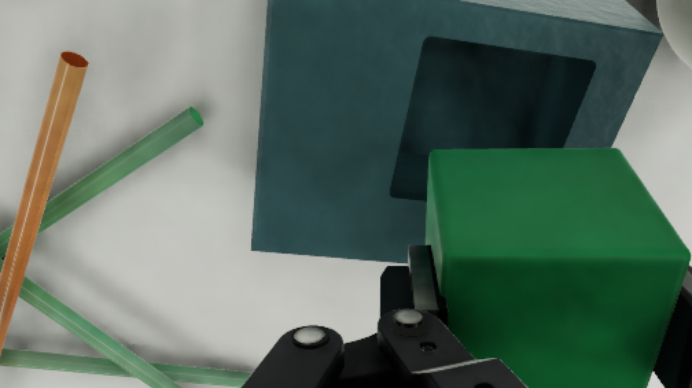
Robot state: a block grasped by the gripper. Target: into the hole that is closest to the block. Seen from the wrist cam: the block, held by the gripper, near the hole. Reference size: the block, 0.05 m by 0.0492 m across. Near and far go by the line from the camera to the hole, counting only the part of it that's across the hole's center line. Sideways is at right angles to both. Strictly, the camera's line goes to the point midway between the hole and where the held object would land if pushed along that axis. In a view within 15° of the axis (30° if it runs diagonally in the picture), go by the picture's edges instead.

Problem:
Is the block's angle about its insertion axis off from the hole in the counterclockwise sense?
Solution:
Yes.

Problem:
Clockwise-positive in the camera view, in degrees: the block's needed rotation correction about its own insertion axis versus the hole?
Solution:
11°

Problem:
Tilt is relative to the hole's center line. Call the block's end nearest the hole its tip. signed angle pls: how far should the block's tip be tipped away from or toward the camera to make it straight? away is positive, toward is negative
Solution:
-7°

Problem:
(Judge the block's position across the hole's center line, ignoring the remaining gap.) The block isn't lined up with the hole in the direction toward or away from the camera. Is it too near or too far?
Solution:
Too far

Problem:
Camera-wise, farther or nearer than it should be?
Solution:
Farther

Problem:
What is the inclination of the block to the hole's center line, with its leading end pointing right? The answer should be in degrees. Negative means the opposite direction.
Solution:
3

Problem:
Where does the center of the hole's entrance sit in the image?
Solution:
[486, 133]

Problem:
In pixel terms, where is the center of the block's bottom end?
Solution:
[513, 229]

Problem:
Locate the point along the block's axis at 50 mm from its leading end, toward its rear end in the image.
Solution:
[550, 349]

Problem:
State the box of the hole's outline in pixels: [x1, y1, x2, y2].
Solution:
[388, 35, 598, 212]

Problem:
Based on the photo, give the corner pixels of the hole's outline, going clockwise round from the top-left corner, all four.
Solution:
[424, 35], [598, 61], [536, 212], [388, 197]

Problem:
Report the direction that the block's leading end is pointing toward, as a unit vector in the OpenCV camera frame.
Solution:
[0.01, -0.61, 0.79]

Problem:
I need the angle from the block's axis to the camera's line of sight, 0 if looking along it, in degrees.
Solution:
33 degrees

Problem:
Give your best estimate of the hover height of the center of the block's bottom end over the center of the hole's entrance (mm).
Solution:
28.1 mm

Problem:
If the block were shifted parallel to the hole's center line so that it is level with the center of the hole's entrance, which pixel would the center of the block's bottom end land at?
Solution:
[490, 176]

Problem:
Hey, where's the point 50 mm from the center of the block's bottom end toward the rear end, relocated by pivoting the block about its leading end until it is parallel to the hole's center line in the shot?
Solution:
[569, 361]
